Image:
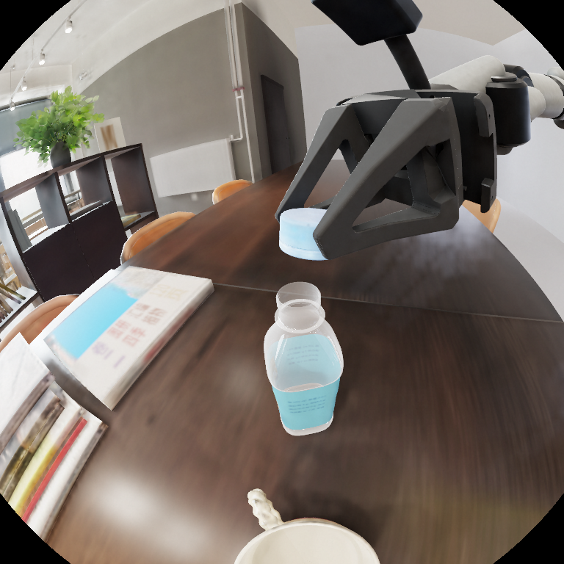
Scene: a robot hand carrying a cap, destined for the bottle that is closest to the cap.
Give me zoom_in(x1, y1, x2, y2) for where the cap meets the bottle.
zoom_in(230, 150, 450, 370)
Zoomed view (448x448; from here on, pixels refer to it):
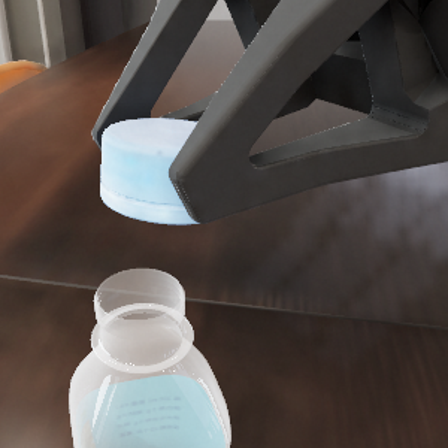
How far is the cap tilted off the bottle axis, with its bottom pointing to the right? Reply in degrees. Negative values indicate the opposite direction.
-7
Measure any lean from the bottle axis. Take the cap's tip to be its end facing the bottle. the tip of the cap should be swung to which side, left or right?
right
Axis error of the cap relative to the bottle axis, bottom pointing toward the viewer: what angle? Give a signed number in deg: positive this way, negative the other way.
4
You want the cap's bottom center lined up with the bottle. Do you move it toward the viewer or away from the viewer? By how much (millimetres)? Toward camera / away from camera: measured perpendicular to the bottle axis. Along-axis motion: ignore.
Away, 13 mm
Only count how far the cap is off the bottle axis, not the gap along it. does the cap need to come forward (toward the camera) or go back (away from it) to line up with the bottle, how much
back, 13 mm
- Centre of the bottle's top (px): (139,294)
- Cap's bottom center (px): (167,197)
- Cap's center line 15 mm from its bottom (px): (171,134)
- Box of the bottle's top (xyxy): [93, 268, 184, 323]
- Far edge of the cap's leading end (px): (163,176)
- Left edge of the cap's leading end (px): (100,194)
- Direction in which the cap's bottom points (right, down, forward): [-0.02, 0.87, 0.50]
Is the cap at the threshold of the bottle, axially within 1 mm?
No
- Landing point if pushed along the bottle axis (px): (171,321)
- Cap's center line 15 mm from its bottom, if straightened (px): (164,136)
